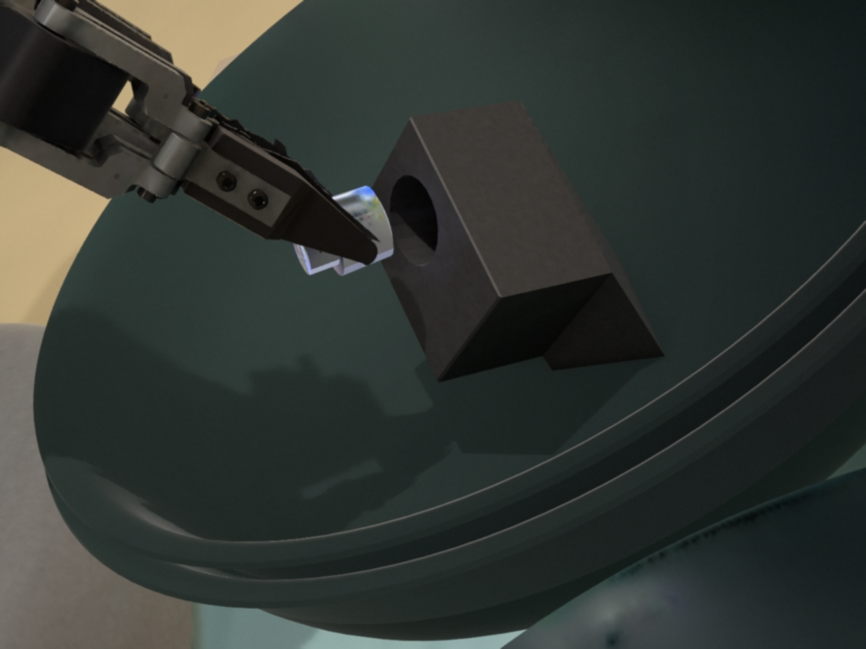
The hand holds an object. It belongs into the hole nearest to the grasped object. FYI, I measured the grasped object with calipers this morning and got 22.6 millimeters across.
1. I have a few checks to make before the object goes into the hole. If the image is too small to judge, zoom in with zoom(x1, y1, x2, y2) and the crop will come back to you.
zoom(240, 110, 490, 360)
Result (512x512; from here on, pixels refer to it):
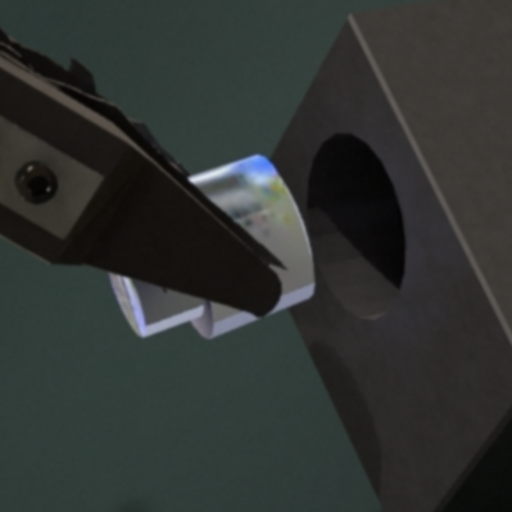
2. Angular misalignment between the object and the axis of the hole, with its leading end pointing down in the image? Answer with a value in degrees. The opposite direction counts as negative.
-9.1
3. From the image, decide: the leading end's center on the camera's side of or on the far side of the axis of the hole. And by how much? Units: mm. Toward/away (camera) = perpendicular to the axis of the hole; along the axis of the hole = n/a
camera's side, 0.6 mm
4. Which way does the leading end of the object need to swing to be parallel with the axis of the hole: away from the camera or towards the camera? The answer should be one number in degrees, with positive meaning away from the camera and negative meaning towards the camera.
14.5
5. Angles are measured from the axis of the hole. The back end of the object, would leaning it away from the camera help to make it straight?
No
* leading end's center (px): (289, 224)
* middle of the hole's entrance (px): (355, 226)
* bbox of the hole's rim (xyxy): [307, 133, 405, 318]
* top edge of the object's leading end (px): (263, 152)
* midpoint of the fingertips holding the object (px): (262, 274)
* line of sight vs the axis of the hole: 60.2 degrees
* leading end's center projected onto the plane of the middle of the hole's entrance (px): (354, 212)
